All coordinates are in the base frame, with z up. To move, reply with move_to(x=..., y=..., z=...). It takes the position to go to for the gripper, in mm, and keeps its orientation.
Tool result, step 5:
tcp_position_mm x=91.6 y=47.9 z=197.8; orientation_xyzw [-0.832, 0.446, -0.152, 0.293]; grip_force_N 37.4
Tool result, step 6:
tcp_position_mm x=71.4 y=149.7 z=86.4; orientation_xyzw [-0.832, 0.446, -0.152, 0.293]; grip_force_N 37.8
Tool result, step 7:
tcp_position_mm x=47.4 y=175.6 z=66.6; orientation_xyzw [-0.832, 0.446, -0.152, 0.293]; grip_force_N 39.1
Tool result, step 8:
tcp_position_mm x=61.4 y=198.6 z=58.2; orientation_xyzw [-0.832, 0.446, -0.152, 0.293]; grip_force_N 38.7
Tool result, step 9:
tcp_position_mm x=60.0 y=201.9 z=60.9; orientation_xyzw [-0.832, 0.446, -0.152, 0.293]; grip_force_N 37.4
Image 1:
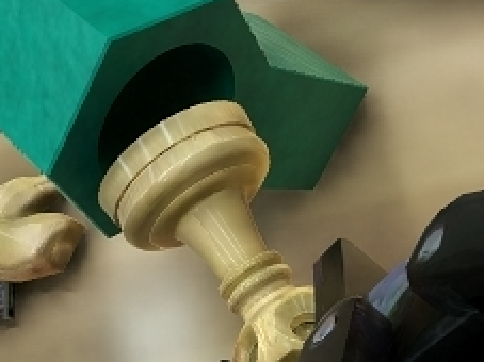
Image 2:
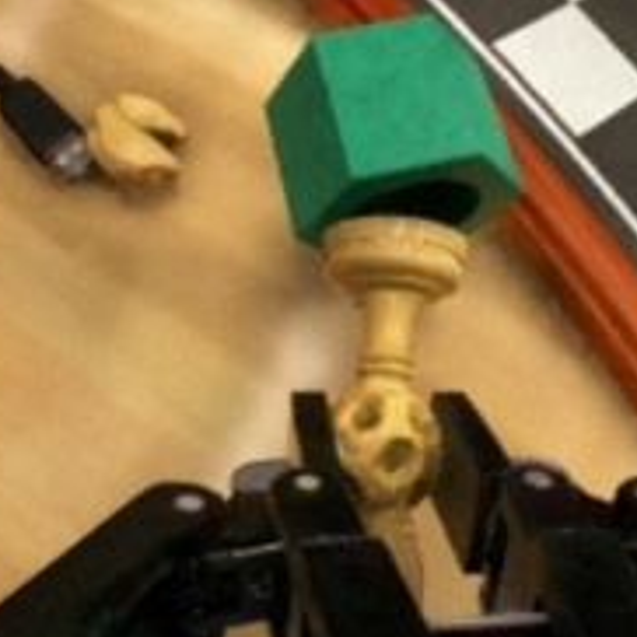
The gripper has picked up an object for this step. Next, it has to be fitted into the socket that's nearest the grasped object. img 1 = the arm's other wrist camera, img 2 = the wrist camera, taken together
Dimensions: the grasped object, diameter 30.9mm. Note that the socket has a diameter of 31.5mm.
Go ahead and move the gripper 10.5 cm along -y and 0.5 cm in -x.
move_to(x=55.0, y=96.9, z=60.9)
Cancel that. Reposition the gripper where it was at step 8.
move_to(x=61.4, y=198.6, z=58.2)
